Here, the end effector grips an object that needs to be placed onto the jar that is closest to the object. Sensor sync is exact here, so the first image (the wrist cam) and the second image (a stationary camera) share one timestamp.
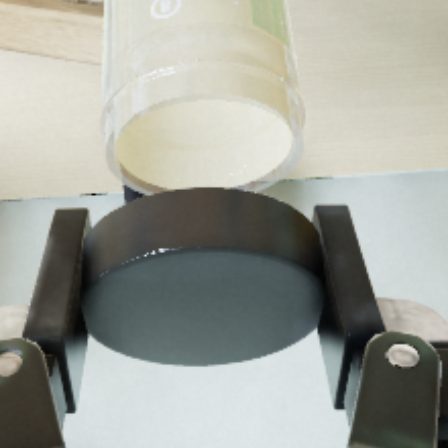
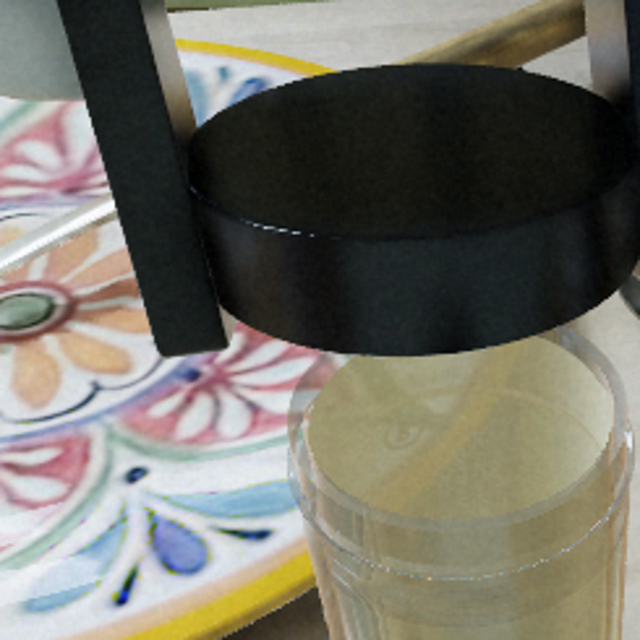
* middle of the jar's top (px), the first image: [204, 155]
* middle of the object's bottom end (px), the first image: [201, 260]
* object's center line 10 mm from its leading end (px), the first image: [203, 302]
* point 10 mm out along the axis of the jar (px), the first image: [206, 192]
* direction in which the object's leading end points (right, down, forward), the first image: [-0.03, -0.79, 0.61]
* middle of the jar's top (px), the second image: [461, 406]
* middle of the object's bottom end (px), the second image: [428, 243]
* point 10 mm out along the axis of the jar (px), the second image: [456, 349]
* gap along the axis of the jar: 26 mm
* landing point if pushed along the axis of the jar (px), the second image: [445, 406]
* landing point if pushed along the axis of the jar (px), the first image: [195, 154]

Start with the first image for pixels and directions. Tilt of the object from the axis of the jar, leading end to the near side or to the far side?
far side

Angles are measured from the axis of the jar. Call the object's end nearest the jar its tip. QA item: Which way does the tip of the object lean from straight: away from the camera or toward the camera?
The tip leans 8° away from the camera.
